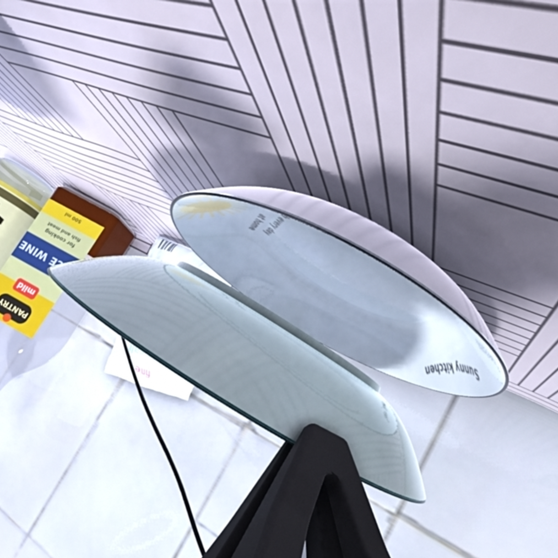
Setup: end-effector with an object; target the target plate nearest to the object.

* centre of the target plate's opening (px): (328, 312)
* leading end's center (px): (281, 327)
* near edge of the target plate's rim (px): (370, 257)
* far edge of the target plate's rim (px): (309, 336)
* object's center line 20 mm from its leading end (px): (259, 361)
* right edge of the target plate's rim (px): (477, 396)
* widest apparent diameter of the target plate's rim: 374 px
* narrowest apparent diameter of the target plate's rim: 98 px
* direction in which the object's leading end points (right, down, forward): [0.53, -0.85, 0.02]
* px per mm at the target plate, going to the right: 1.8
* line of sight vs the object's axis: 87°
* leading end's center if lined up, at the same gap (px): (307, 349)
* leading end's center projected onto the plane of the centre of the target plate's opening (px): (304, 285)
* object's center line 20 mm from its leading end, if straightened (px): (261, 361)
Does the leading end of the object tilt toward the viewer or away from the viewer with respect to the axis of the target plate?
toward
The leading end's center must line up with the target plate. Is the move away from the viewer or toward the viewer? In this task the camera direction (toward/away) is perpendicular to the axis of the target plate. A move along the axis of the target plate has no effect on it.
away
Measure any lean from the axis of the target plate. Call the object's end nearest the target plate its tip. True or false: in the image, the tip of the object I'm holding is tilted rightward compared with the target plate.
True
